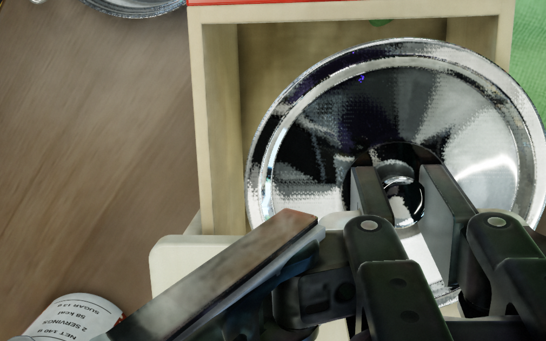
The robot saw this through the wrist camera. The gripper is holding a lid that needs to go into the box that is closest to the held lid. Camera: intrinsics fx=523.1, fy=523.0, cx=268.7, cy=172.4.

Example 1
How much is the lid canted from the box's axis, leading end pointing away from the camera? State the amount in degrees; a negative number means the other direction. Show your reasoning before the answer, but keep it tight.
If it were straight, the lid would be seen about 19° from end-on
It's seen about 26° from end-on
Its back end leans 26 - 19 = 7° farther from the camera, so its leading end points closer to the camera
Final answer: -7
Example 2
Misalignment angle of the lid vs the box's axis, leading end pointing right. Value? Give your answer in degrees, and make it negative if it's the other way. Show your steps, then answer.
Leading end at (392, 188)
10 mm back along its center line: (398, 201)
If it were straight, that would be at (396, 198)
The difference has a component of 1.1 px right
At about 3.26 px/mm, that's 1.1 / 3.26 = 0.3 mm
Its back end leans asin(0.3 / 10) = 2° that way, so its leading end points left
Final answer: -2
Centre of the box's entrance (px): (344, 174)
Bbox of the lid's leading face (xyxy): [264, 59, 524, 296]
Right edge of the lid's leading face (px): (524, 155)
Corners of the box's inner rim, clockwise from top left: (200, 23), (499, 14), (472, 310), (218, 303)
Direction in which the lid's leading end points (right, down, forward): [0.04, -0.37, 0.93]
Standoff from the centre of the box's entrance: 22.8 mm
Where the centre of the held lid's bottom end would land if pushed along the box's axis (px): (385, 169)
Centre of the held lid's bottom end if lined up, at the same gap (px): (346, 193)
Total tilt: 7°
